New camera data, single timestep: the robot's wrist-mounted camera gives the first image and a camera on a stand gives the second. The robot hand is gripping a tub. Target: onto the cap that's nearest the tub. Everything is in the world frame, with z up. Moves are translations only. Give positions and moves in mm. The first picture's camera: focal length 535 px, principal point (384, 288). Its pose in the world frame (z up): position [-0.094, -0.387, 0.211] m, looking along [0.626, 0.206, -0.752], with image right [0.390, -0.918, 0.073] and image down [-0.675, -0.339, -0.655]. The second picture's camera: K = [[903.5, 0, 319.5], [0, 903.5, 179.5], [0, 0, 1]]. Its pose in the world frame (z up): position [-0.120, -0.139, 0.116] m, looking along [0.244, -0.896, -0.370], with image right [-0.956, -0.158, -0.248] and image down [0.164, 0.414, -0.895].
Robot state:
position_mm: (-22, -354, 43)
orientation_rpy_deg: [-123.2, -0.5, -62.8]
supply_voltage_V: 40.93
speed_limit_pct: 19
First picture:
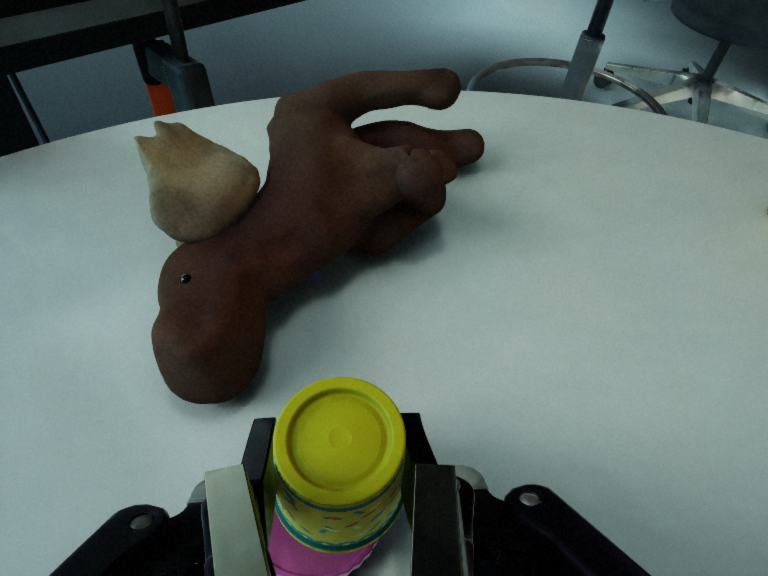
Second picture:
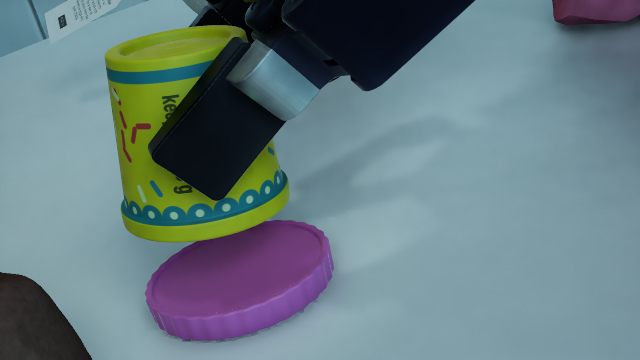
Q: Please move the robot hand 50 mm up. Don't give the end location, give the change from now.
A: (0, 0, 50)
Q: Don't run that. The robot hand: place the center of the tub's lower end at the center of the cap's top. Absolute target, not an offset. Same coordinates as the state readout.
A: (-28, -347, 26)
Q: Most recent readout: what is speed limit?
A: 19%
